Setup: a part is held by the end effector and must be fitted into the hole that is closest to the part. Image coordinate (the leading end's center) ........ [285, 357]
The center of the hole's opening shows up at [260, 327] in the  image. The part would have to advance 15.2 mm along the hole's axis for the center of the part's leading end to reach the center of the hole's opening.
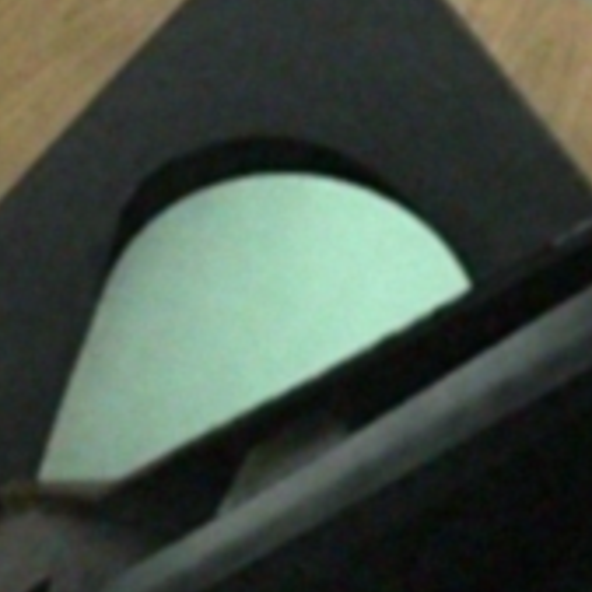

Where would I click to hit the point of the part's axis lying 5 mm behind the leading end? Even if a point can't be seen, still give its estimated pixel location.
[283, 370]
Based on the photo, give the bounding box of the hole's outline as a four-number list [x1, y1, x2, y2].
[79, 136, 448, 488]
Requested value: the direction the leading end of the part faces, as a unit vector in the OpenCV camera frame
[0.14, -0.61, 0.78]
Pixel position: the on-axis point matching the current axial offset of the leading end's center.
[254, 353]
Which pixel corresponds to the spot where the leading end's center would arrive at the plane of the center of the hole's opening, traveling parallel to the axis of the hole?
[289, 331]
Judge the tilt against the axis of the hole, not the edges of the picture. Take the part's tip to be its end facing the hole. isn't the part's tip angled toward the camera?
yes
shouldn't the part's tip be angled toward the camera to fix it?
no
